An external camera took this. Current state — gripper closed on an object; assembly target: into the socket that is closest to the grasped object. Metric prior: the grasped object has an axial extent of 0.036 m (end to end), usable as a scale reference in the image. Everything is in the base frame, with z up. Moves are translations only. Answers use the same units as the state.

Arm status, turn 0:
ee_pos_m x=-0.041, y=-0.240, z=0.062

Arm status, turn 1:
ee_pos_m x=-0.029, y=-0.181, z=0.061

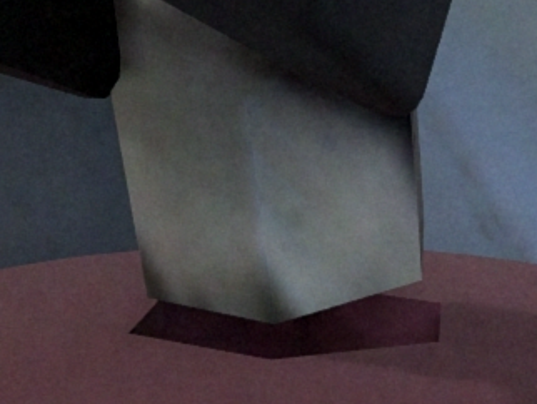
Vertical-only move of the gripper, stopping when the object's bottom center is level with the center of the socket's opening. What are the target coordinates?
x=-0.029, y=-0.181, z=0.055
